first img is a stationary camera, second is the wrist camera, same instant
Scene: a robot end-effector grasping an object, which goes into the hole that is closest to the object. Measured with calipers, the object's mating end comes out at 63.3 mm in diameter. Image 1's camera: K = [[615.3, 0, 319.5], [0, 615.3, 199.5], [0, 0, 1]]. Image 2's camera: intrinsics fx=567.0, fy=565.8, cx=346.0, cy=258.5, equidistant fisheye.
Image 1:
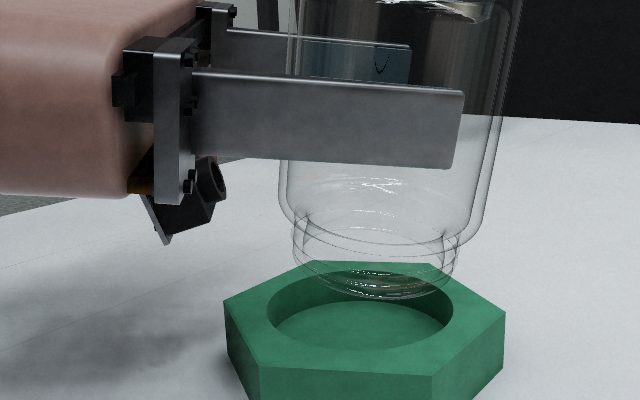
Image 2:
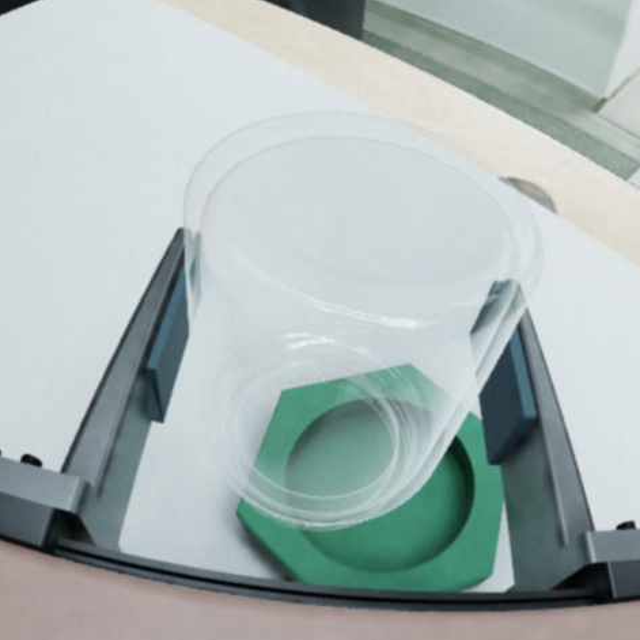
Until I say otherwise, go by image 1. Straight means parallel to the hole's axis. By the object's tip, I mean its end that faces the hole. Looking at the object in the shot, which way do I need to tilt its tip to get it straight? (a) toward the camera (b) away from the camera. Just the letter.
a
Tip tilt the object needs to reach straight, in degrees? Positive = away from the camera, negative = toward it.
-6°
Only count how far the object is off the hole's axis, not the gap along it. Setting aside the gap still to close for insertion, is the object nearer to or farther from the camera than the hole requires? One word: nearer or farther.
farther
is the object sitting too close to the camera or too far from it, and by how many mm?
too far from the camera, 23.6 mm
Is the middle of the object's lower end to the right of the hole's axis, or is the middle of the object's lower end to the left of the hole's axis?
Right
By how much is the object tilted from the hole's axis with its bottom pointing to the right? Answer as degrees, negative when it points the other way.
-8
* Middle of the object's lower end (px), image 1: (371, 259)
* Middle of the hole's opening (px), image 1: (358, 304)
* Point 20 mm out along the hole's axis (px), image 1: (357, 250)
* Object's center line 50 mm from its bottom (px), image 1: (388, 133)
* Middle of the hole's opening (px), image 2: (380, 480)
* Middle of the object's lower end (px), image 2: (314, 447)
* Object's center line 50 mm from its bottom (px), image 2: (335, 353)
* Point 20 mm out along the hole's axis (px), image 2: (386, 457)
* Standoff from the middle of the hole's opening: 7.6 mm
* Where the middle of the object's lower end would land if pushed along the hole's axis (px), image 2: (314, 456)
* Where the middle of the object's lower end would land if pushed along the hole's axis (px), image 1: (371, 278)
